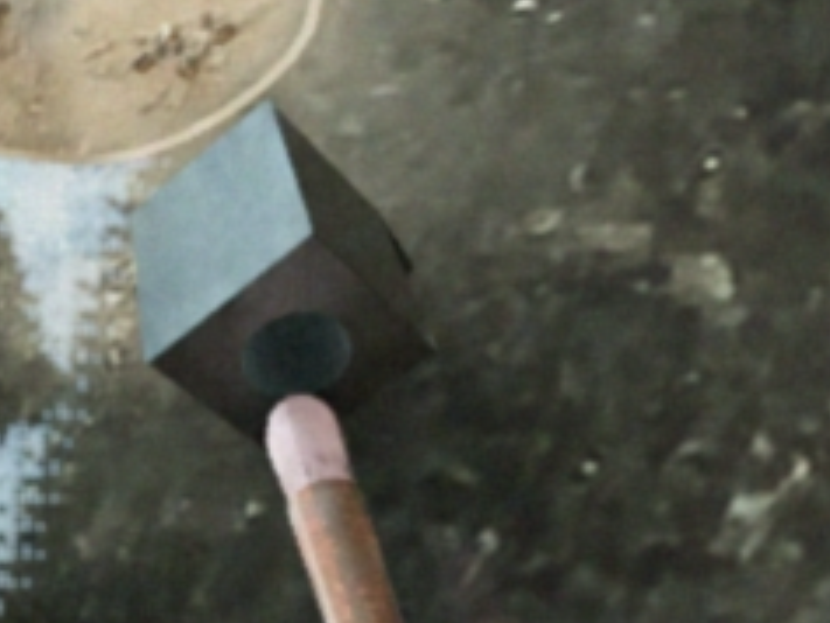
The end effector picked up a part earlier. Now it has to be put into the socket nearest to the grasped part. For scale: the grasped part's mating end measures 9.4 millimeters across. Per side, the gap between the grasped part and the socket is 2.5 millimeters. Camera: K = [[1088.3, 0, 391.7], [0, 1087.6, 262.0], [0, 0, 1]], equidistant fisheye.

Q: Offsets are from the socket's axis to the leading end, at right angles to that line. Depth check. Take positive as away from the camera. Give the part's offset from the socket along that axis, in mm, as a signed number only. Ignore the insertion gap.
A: +4
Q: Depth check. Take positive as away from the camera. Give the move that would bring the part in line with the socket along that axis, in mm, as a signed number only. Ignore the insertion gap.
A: -4
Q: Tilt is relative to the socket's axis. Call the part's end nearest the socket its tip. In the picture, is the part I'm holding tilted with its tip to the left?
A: Yes
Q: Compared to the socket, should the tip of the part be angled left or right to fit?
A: Right.
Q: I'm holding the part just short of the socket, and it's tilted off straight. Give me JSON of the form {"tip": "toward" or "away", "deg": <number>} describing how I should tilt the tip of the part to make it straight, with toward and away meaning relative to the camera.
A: {"tip": "away", "deg": 9.8}
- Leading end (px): (293, 401)
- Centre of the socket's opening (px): (297, 356)
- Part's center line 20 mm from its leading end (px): (333, 528)
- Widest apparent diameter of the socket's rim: 112 px
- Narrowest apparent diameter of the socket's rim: 84 px
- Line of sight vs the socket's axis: 41.2 degrees
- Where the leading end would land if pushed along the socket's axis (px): (288, 383)
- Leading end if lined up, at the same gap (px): (301, 373)
